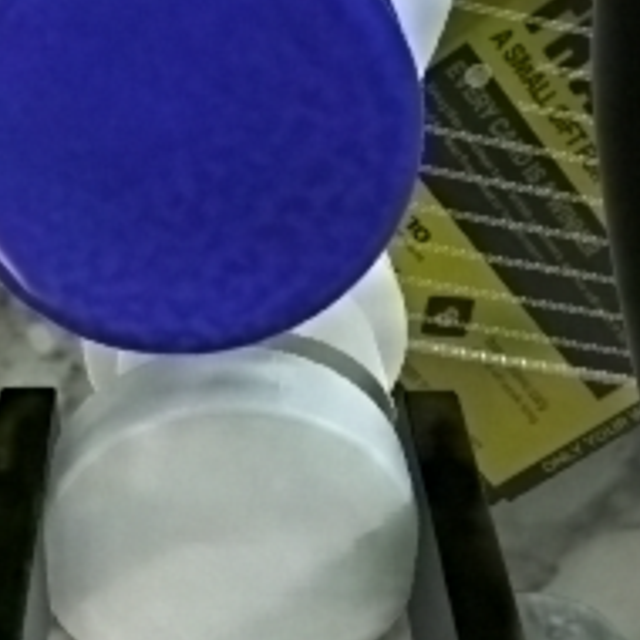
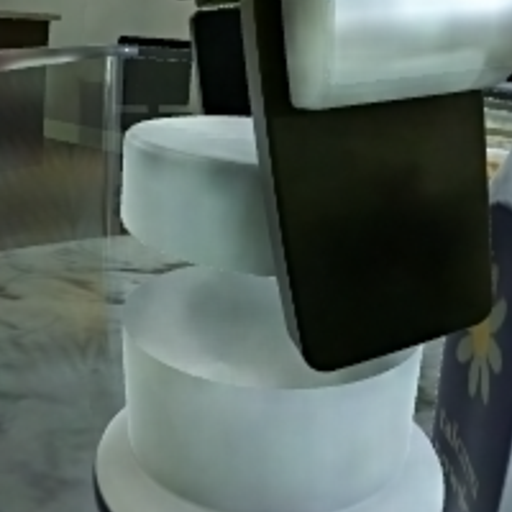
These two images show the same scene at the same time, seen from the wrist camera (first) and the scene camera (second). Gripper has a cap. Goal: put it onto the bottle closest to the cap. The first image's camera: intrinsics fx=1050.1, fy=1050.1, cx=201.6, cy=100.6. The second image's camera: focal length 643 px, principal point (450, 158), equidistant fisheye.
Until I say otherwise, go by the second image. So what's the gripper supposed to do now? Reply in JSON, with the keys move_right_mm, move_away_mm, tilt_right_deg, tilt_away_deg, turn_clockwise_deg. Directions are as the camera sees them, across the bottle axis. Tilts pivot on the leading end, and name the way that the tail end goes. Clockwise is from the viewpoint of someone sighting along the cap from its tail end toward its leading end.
{"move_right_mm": -1.8, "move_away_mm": -5.3, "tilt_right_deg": 0, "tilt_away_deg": -1, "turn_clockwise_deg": 0}
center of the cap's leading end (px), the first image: (226, 492)
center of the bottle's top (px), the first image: (255, 450)
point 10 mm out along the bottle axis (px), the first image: (260, 504)
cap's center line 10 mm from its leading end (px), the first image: (229, 554)
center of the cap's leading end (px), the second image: (292, 221)
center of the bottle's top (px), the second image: (273, 311)
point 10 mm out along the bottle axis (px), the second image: (277, 240)
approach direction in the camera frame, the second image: [-0.13, 0.98, 0.15]
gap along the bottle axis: 11.2 mm
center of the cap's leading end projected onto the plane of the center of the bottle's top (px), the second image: (287, 297)
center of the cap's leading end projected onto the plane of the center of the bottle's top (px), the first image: (222, 433)
